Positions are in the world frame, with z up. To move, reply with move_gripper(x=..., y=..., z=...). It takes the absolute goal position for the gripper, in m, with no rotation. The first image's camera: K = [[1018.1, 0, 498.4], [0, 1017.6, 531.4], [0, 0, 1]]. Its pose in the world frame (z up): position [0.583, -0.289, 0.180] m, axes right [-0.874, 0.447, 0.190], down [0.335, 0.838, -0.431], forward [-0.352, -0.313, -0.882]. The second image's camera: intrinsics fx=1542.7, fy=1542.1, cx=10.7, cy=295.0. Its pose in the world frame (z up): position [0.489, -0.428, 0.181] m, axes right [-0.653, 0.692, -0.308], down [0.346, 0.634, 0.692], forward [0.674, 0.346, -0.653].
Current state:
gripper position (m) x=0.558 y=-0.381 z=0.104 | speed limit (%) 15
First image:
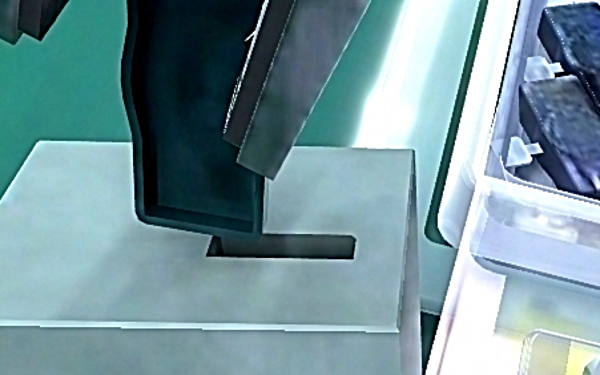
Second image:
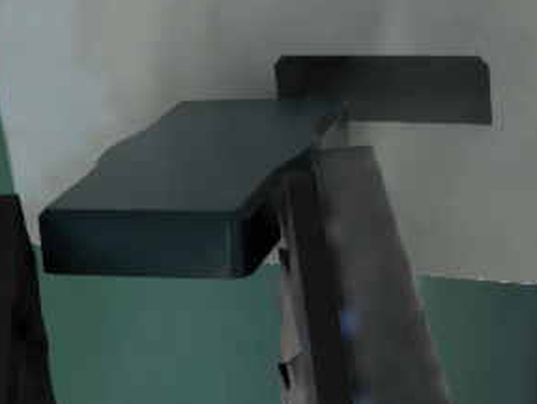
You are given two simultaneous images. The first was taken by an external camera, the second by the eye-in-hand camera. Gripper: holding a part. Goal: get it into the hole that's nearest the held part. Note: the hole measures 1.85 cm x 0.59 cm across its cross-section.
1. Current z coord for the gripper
0.104

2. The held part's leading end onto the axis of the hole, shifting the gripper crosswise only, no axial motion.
move_gripper(x=0.549, y=-0.378, z=0.105)
